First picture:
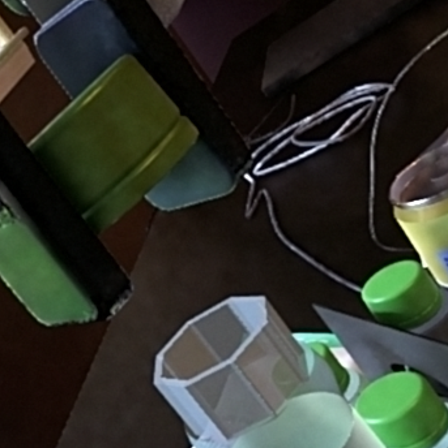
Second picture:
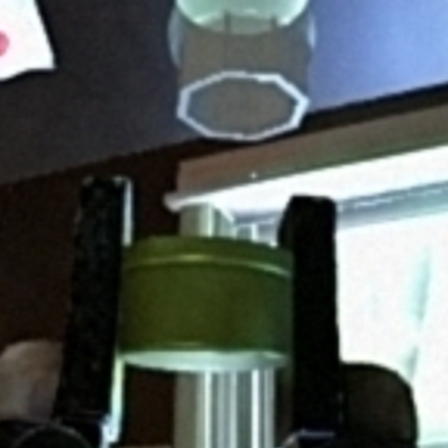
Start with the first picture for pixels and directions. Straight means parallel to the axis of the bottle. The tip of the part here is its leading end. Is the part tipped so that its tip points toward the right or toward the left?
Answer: Its tip points toward the right.
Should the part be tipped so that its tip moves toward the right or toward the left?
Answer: Its tip should move toward the left.
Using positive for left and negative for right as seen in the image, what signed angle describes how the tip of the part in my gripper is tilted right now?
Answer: -4°
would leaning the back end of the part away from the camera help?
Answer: no
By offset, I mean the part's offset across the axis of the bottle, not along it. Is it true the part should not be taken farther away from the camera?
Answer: Yes
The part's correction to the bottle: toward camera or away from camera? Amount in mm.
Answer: Toward camera, 3 mm.
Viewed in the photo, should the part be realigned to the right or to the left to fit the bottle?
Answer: Left
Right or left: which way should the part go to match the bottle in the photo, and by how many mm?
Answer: Left, 4 mm
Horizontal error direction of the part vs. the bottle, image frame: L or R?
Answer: R
